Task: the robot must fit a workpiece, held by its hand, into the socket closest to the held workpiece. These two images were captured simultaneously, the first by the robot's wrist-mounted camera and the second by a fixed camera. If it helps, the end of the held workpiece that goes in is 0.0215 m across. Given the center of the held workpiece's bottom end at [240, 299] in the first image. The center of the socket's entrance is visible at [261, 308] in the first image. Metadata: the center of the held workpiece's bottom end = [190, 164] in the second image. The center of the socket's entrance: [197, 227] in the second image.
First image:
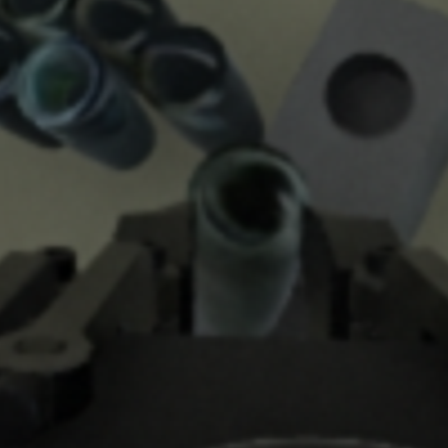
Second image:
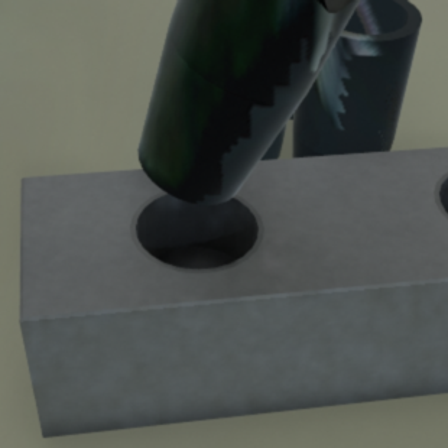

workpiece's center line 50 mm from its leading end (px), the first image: [248, 202]
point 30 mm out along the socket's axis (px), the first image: [229, 284]
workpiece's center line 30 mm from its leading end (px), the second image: [258, 16]
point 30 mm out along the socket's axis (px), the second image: [200, 79]
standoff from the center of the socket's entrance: 13.0 mm
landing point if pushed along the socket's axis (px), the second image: [189, 222]
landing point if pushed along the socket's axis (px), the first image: [253, 309]
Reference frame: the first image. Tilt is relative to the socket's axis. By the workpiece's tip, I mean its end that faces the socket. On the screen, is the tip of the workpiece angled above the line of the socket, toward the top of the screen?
No
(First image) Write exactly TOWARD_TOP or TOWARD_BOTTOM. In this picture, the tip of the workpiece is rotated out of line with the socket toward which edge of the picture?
TOWARD_BOTTOM
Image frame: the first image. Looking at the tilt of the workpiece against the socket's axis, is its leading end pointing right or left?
left
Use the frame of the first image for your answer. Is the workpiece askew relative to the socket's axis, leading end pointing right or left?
left
